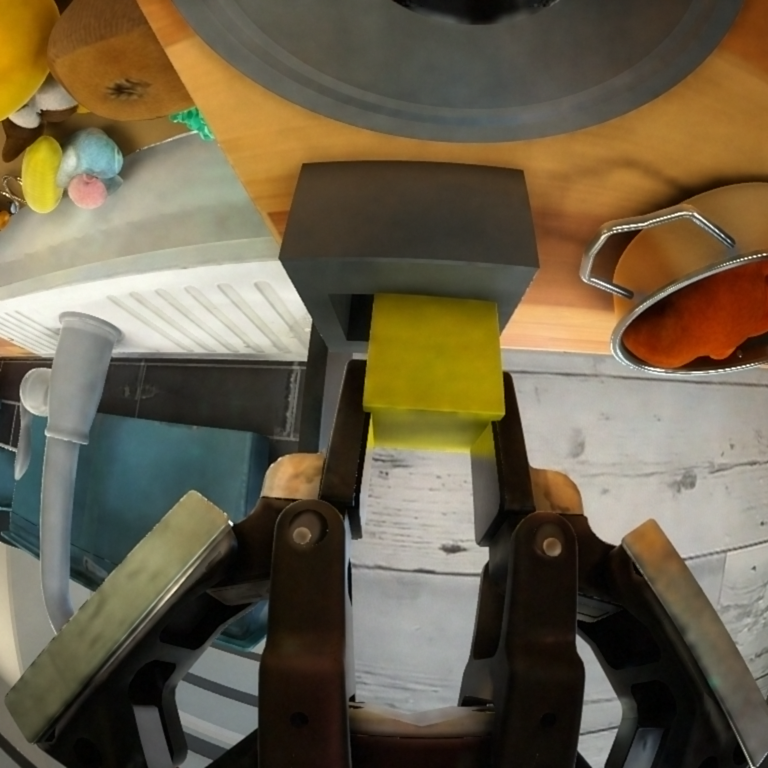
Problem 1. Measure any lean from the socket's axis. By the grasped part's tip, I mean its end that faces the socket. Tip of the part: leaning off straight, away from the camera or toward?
Away
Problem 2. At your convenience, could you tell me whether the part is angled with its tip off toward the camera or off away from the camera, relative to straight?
Away
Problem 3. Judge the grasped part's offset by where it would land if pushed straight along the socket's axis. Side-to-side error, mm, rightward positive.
9.8 mm
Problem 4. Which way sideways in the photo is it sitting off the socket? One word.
right
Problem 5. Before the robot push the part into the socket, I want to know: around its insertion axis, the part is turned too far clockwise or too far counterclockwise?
Too far clockwise
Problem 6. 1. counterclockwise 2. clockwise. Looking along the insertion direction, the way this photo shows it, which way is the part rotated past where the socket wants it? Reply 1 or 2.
2
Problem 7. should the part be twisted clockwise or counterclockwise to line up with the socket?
counterclockwise
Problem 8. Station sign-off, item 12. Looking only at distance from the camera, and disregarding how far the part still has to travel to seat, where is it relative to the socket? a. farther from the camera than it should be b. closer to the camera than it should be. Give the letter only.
b
